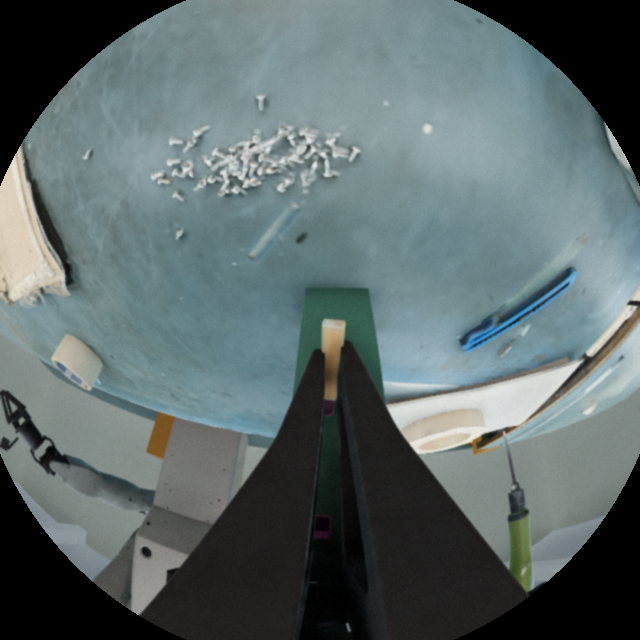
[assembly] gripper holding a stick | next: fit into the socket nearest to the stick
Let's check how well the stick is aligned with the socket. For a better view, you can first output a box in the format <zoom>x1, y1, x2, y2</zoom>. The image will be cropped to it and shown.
<zoom>290, 350, 390, 450</zoom>
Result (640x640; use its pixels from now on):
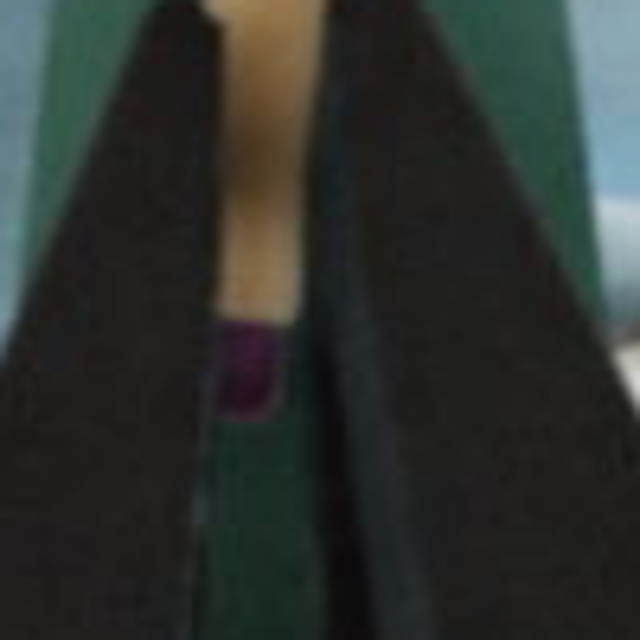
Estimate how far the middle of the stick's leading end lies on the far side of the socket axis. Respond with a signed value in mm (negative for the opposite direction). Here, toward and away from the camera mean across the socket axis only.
-0.5
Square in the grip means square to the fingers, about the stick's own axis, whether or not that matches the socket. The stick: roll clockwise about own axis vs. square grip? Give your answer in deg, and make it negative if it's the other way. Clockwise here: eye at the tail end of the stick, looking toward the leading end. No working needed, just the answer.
6
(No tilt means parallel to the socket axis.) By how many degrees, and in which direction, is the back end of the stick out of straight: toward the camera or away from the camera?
2°, toward the camera
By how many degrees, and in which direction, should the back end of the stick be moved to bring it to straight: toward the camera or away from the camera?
2°, away from the camera
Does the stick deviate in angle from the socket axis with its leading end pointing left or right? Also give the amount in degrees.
1° left
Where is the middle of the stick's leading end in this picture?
(251, 302)
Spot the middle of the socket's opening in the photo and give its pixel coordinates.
(187, 352)
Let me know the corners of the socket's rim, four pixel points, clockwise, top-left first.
(105, 291), (273, 295), (272, 413), (96, 409)
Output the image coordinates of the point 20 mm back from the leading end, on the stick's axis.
(262, 142)
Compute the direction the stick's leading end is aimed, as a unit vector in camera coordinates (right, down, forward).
[0.00, 0.67, 0.74]
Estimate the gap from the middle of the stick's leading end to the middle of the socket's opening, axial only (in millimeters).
8.6
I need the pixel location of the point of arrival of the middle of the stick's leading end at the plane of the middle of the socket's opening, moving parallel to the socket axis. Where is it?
(250, 357)
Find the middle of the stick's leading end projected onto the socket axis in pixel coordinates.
(182, 296)
